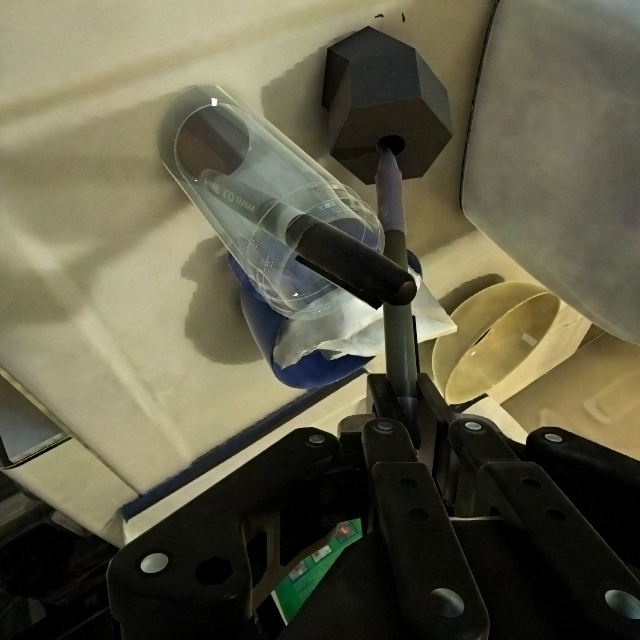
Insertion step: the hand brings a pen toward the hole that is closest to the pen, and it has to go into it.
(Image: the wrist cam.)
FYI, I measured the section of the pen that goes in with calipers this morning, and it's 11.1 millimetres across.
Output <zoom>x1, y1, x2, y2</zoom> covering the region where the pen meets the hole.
<zoom>310, 110, 440, 240</zoom>
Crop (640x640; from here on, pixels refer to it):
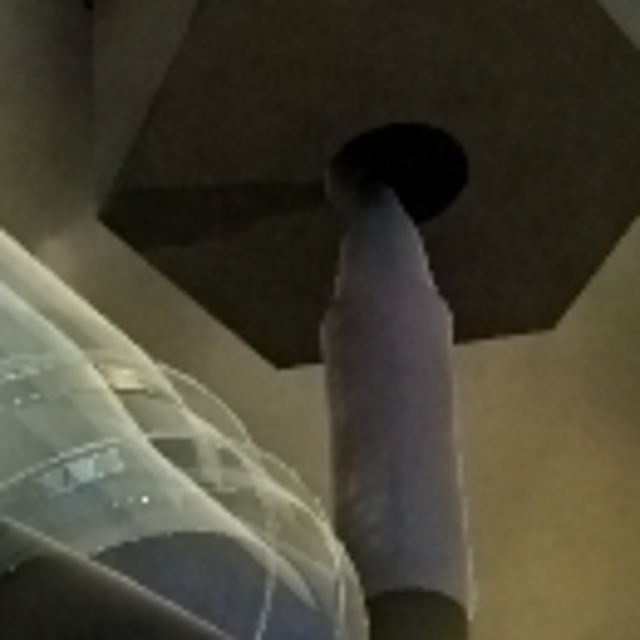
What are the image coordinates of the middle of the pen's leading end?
(377, 194)
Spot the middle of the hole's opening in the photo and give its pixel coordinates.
(396, 177)
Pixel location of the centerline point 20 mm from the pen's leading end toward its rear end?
(388, 363)
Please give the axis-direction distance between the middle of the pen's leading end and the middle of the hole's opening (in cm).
0.2
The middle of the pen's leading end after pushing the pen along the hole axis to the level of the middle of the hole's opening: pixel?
(376, 179)
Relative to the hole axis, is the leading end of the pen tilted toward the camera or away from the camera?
away
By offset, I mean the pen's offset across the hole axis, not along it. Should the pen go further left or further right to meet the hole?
right
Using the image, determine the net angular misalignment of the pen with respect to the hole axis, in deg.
3
